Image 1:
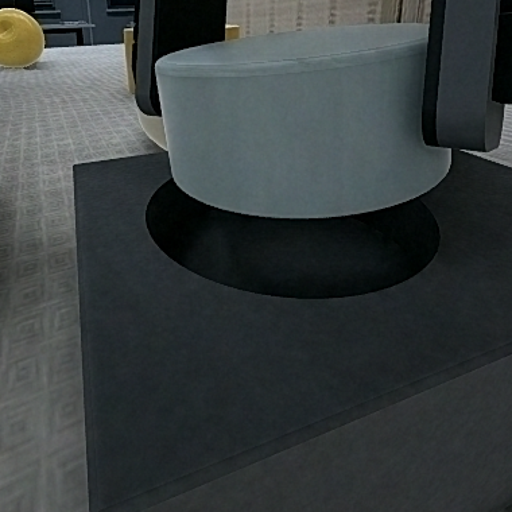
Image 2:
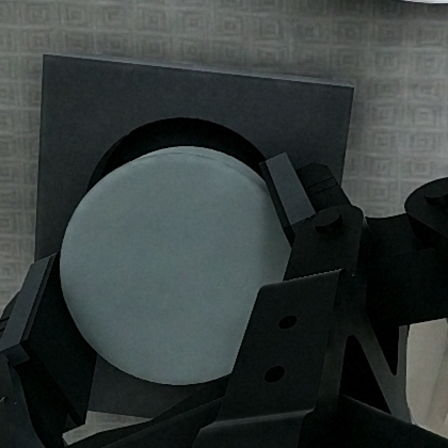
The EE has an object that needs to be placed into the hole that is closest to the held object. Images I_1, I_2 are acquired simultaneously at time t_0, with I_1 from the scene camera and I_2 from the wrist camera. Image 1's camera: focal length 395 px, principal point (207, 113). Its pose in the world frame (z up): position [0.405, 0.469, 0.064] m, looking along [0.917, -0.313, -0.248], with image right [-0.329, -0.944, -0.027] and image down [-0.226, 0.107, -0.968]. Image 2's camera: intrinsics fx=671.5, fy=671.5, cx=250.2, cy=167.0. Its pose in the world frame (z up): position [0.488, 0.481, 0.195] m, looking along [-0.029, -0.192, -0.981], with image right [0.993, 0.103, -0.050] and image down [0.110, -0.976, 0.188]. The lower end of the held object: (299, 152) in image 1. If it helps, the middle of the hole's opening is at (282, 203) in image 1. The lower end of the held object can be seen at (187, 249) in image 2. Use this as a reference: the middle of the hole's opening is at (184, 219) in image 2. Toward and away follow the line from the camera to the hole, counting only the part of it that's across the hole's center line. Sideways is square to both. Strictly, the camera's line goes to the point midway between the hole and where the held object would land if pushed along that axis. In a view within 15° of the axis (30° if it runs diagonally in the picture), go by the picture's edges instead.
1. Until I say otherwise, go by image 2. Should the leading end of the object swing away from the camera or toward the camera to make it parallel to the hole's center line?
toward

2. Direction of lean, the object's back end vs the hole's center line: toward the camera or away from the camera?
toward

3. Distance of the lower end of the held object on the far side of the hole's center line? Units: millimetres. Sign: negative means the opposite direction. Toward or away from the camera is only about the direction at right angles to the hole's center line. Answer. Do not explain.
3.8

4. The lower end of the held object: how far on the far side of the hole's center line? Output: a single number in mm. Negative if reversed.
3.8

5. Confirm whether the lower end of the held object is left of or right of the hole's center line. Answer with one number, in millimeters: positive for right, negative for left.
4.1

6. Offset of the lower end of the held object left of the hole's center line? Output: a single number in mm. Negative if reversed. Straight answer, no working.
-4.1
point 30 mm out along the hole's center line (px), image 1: (286, 48)
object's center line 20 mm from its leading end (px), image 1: (292, 52)
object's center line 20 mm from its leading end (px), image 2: (178, 269)
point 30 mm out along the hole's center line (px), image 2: (164, 256)
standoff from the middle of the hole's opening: 9.0 mm
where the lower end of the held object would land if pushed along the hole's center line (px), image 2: (192, 239)
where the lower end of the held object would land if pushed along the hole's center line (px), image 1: (298, 193)

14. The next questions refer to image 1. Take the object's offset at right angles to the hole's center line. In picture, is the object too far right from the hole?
Yes

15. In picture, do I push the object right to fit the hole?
No
